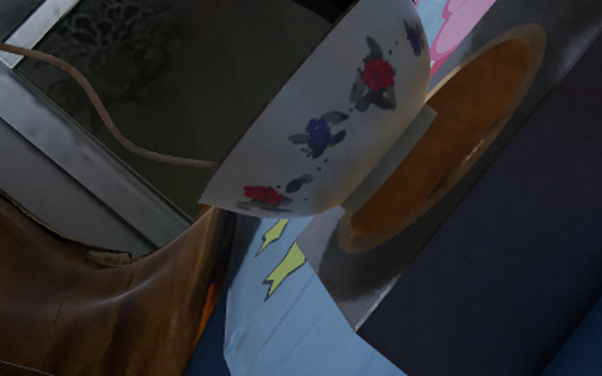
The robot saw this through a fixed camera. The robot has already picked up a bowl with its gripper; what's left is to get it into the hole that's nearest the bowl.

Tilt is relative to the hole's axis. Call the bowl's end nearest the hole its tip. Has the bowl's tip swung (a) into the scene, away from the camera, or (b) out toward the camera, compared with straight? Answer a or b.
b

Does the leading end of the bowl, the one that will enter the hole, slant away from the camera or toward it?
toward

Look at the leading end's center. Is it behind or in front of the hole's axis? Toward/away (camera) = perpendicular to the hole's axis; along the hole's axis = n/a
In front
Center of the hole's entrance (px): [437, 134]
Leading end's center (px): [394, 163]
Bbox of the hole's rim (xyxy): [351, 38, 530, 236]
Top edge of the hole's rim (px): [521, 38]
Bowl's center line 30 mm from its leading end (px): [316, 98]
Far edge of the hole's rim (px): [412, 116]
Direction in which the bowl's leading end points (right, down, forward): [0.77, 0.64, 0.01]
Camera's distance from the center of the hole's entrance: 27.9 cm
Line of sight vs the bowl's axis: 86°
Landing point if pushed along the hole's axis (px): [408, 176]
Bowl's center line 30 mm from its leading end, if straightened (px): [318, 98]
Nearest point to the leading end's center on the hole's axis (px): [423, 122]
